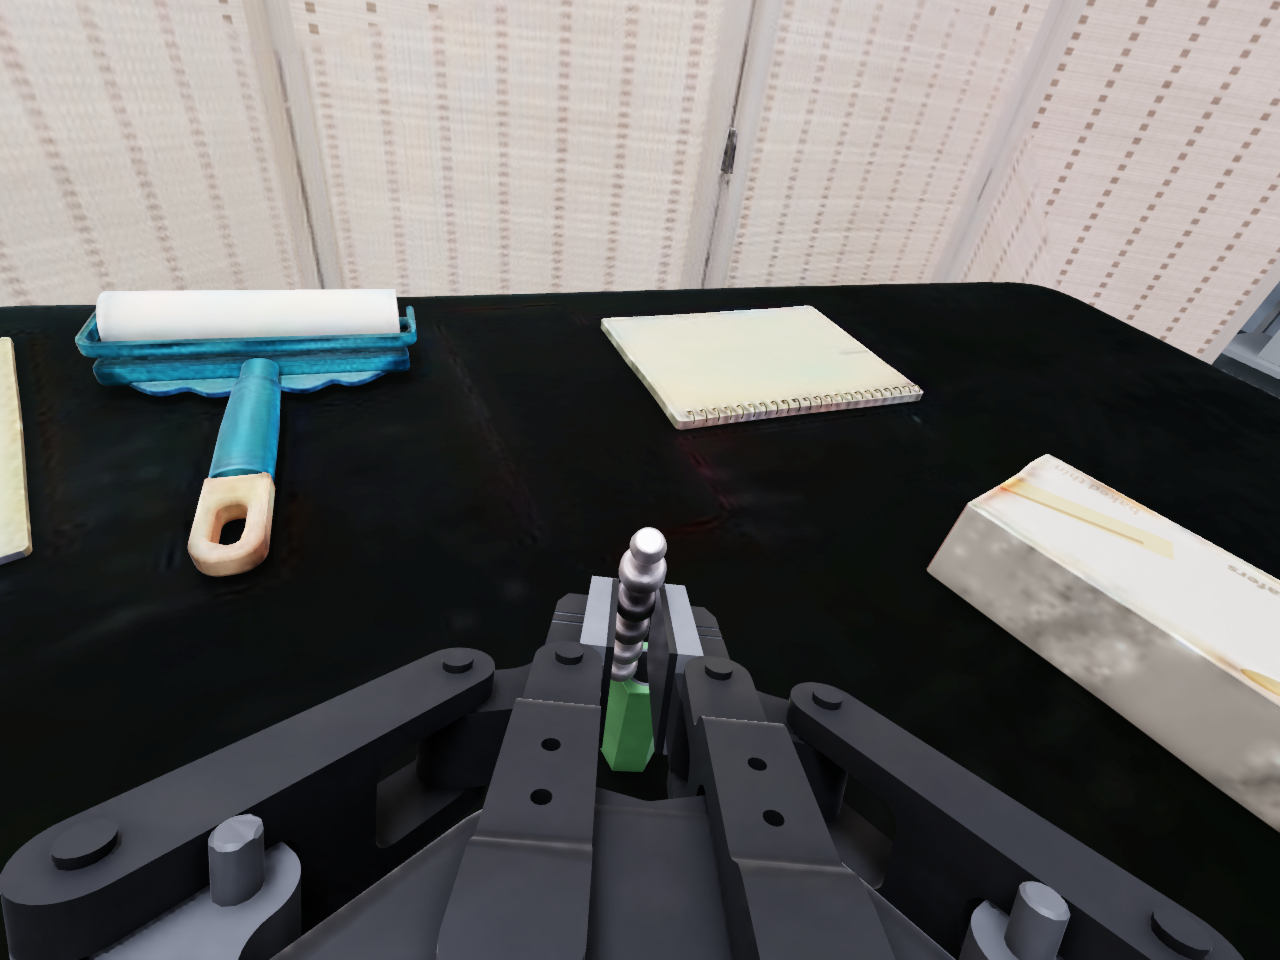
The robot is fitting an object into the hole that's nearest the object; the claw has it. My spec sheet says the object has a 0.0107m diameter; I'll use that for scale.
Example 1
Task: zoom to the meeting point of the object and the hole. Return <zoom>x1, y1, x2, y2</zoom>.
<zoom>520, 530, 700, 710</zoom>
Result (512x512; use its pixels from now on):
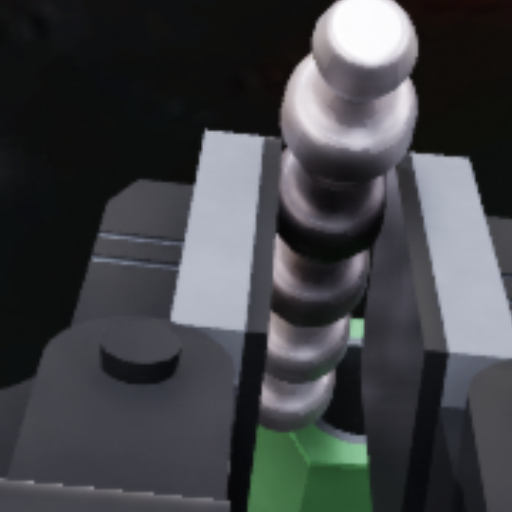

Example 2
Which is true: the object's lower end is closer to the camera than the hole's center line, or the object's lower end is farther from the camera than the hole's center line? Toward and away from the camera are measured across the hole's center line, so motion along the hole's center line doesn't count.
closer

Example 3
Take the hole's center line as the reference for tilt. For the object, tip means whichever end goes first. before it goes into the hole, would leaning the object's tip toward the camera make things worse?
no

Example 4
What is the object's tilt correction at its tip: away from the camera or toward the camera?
The tip needs 15° toward the camera.

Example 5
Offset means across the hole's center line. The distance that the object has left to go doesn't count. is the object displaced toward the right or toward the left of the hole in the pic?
toward the left
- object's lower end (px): (284, 384)
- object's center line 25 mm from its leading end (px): (304, 300)
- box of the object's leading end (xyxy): [235, 337, 332, 433]
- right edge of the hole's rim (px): (408, 400)
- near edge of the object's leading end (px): (273, 432)
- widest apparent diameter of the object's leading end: 98 px
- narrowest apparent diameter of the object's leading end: 95 px
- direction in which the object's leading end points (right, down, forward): [-0.11, 0.58, 0.81]
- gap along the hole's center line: 3.5 mm
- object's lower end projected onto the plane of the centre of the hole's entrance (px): (280, 402)
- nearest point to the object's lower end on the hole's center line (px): (362, 371)
